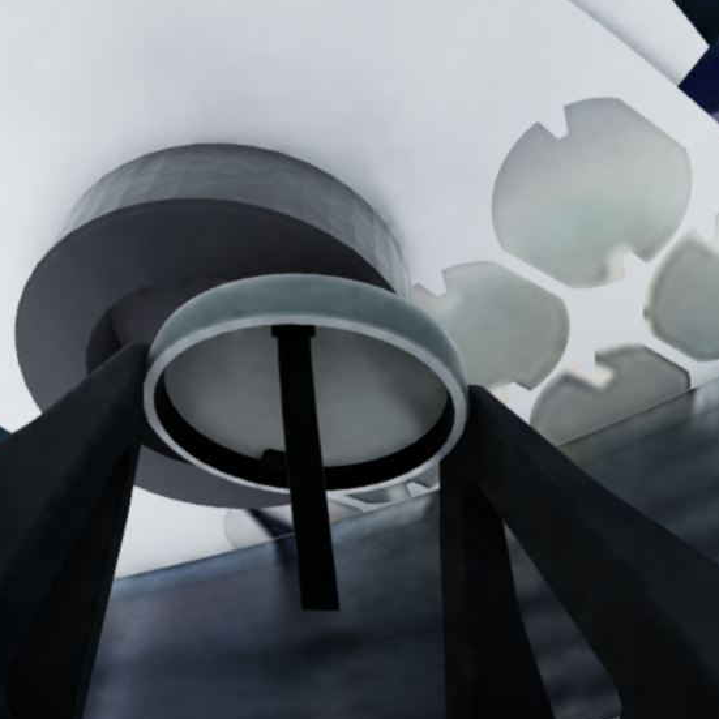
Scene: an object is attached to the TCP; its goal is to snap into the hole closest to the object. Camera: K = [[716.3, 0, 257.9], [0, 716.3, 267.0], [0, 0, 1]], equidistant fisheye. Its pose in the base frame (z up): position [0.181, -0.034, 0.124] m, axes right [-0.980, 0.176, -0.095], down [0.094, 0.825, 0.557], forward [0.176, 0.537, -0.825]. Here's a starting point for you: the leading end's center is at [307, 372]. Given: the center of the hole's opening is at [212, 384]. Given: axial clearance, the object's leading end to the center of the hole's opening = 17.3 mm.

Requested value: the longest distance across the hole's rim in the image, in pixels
261 px
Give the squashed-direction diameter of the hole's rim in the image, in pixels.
187 px
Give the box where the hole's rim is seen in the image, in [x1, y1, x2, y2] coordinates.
[86, 277, 343, 468]
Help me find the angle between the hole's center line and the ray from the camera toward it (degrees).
44°
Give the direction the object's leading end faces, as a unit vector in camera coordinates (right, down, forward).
[0.11, -0.71, 0.70]
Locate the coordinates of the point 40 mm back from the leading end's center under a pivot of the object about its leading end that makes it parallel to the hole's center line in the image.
[290, 603]
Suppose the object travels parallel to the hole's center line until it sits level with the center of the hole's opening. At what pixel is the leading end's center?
[311, 304]
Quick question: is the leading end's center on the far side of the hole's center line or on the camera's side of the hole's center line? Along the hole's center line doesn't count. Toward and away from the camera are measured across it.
camera's side
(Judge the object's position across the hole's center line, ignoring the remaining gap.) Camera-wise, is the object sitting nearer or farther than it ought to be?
nearer
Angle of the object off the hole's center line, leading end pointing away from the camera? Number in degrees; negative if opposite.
-11
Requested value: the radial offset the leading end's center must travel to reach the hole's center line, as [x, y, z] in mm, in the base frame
[21.4, 17.1, 0.0]
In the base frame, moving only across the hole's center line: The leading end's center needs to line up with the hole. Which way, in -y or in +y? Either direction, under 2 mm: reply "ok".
+y
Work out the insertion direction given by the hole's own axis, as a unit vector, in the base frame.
[0.00, 0.00, -1.00]
